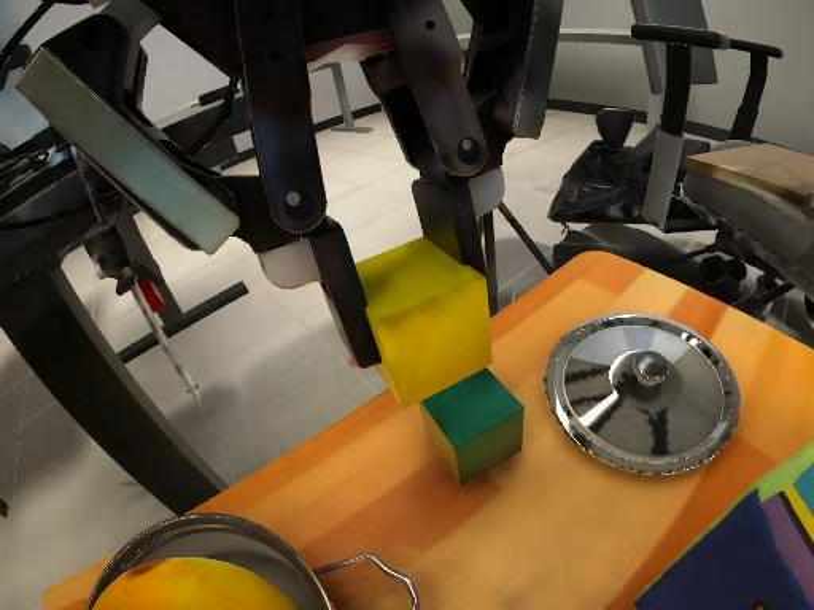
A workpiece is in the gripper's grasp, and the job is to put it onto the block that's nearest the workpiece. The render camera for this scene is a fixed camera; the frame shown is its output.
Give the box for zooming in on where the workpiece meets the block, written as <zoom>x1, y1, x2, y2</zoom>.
<zoom>220, 180, 600, 560</zoom>
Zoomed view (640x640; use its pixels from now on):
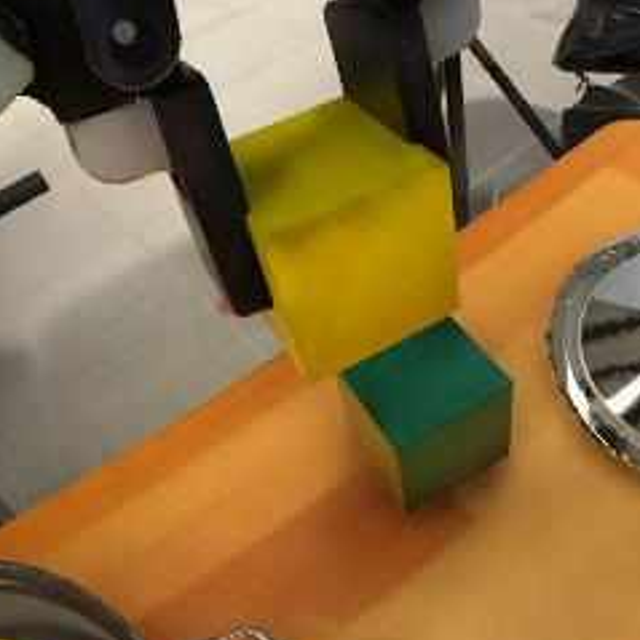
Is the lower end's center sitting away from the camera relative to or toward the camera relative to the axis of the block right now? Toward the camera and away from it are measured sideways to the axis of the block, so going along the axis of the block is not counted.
toward
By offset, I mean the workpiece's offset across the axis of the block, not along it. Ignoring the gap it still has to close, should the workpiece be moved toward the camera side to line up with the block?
No
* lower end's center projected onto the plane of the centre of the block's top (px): (366, 401)
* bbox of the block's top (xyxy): [327, 301, 517, 452]
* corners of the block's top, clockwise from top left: (327, 357), (438, 301), (517, 382), (396, 452)
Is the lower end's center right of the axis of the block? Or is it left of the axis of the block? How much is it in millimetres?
left, 12 mm
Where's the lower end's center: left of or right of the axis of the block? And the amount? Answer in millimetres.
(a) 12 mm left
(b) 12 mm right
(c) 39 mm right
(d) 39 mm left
a
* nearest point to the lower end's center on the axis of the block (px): (408, 262)
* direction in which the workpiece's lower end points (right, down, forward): [0.19, 0.80, 0.57]
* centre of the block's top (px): (420, 370)
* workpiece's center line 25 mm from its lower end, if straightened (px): (320, 180)
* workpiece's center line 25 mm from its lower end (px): (318, 178)
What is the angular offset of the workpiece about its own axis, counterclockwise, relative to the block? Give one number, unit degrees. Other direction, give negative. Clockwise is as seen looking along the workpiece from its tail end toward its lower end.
0
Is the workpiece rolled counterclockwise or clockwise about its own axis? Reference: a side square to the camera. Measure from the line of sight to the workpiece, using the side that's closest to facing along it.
counterclockwise
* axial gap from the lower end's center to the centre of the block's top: 32 mm
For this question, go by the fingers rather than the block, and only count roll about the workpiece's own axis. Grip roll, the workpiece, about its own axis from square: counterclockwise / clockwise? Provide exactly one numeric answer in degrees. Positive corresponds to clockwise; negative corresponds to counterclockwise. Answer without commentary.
-1
